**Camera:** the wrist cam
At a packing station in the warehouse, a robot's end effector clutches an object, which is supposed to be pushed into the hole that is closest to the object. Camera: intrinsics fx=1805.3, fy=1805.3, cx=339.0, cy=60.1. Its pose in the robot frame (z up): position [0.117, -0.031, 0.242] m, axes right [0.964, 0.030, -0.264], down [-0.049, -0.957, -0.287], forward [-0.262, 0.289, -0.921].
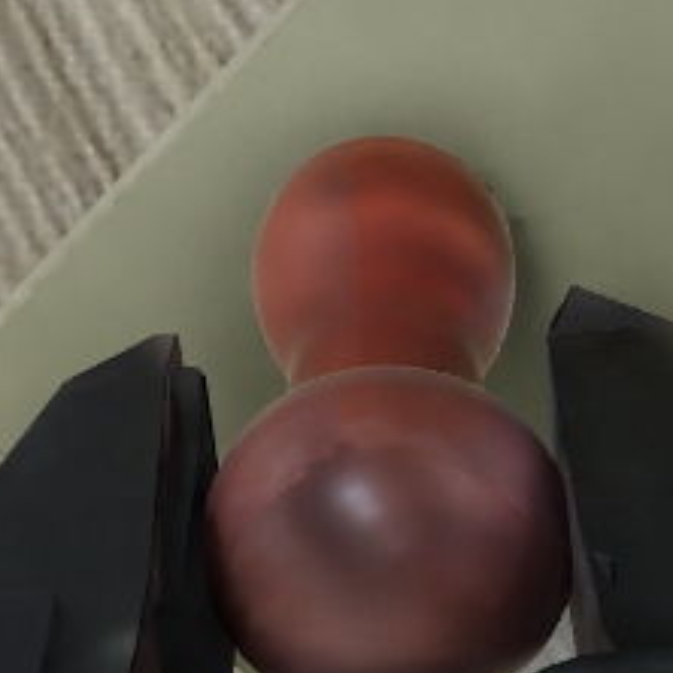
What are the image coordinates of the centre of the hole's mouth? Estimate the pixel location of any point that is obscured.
[385, 263]
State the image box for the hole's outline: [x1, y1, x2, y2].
[257, 136, 514, 388]
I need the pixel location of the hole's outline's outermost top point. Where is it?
[386, 136]
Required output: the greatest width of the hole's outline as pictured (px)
257 px
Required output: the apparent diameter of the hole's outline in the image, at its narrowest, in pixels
250 px
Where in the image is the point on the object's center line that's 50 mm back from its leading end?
[388, 570]
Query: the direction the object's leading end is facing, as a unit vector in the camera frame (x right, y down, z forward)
[0.01, -0.38, 0.92]
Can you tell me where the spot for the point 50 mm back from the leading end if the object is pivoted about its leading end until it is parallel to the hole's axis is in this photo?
[389, 397]
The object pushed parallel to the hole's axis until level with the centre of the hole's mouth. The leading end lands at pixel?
[382, 228]
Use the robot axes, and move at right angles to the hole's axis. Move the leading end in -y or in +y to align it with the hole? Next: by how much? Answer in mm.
-y, 3 mm
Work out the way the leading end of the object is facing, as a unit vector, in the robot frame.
[-0.21, 0.63, -0.74]
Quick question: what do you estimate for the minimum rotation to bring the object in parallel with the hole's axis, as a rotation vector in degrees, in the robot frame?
[-15, 0, 4]
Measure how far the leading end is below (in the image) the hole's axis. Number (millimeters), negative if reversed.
-4
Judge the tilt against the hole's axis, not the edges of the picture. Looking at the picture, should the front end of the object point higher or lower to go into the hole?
lower
